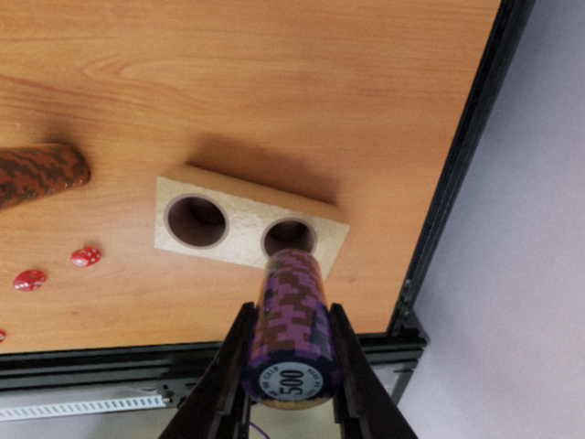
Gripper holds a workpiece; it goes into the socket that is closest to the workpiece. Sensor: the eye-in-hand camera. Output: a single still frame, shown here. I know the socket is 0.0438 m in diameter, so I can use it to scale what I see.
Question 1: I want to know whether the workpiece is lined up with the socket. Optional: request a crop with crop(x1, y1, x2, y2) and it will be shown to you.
crop(140, 110, 420, 390)
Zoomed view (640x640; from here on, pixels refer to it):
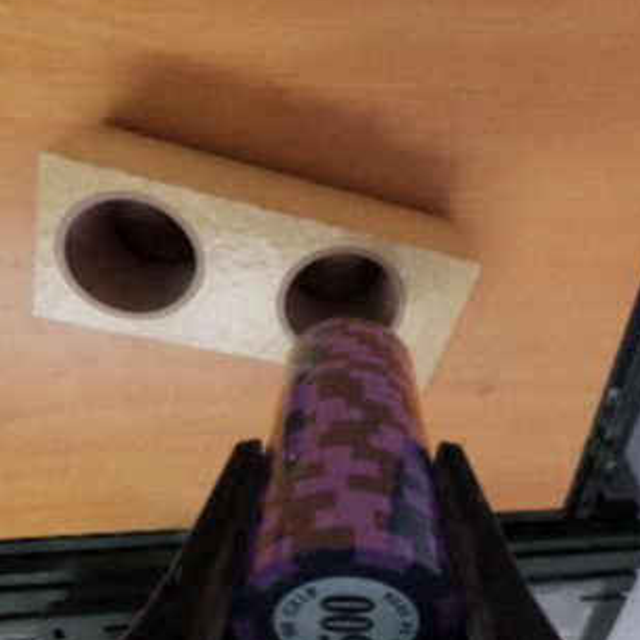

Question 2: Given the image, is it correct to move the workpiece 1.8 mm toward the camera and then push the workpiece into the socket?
No. Tilt the workpiece's rear end 5° right and 2° away from the camera, pivoting on its leading end. Then make that move, and push it straight in.
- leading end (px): (349, 372)
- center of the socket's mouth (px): (341, 305)
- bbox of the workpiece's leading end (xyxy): [284, 317, 413, 422]
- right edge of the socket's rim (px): (398, 297)
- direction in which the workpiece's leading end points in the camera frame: [0.01, -0.39, 0.92]
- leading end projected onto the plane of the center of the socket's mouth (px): (340, 309)
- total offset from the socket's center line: 1.9 mm
